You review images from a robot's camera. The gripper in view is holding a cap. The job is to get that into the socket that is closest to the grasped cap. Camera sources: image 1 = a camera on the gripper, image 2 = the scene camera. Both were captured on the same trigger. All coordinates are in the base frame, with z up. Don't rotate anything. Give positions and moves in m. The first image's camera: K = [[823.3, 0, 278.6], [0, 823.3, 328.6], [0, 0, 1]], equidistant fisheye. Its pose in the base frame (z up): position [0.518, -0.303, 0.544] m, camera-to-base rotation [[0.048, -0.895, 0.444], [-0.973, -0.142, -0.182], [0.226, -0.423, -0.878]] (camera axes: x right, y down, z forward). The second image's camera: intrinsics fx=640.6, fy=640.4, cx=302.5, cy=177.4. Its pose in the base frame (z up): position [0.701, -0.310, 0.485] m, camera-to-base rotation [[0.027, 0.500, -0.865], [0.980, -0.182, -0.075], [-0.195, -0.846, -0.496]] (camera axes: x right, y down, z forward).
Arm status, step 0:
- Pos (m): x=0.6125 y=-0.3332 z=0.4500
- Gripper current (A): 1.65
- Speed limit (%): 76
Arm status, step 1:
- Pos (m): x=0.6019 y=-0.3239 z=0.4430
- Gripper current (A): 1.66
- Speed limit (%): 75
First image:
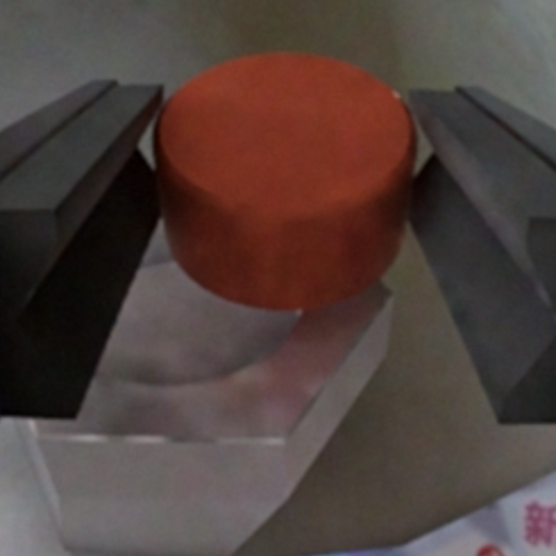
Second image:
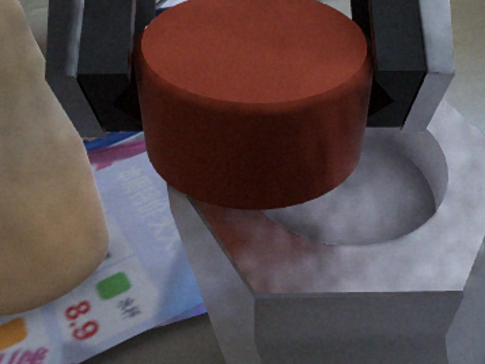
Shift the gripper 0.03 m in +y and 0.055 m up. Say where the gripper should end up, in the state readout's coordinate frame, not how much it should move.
x=0.6019 y=-0.2939 z=0.4980

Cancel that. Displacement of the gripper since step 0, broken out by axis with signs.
x=-0.0106 y=0.0093 z=-0.0070
